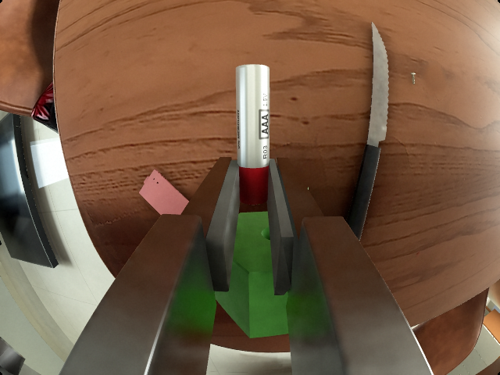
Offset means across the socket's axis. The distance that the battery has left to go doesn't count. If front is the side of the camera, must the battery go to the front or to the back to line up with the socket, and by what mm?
To the back, 7.5 mm.
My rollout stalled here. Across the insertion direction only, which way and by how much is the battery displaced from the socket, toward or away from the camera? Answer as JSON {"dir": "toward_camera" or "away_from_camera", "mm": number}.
{"dir": "toward_camera", "mm": 7.5}
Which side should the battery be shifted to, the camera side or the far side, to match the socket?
The far side, 7.5 mm.
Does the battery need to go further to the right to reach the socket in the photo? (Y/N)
Y
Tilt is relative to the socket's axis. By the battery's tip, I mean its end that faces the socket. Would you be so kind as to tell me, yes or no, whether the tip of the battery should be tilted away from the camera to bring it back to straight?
No
